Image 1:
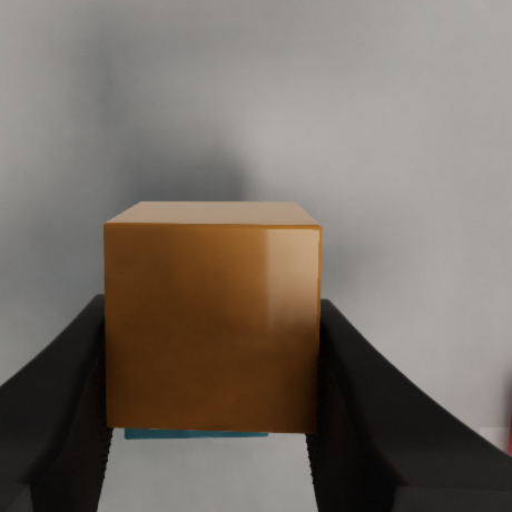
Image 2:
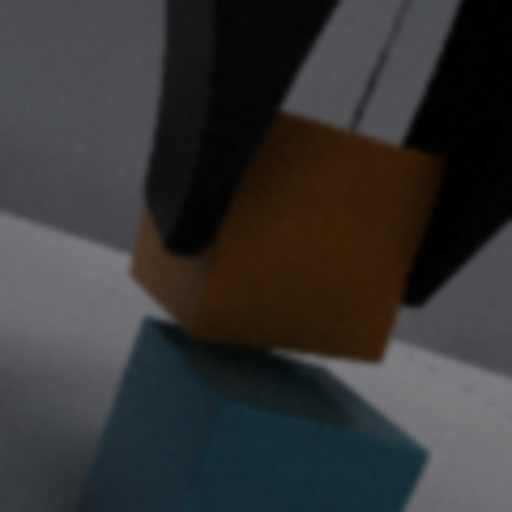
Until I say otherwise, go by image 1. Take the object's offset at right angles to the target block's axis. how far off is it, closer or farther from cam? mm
closer, 24.6 mm
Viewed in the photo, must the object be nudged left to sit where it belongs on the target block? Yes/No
Yes
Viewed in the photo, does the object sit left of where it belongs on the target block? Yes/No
No
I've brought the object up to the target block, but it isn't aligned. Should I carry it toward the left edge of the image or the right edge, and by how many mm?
The left edge, 10.8 mm
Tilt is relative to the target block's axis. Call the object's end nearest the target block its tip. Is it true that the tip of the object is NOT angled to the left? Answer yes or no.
yes
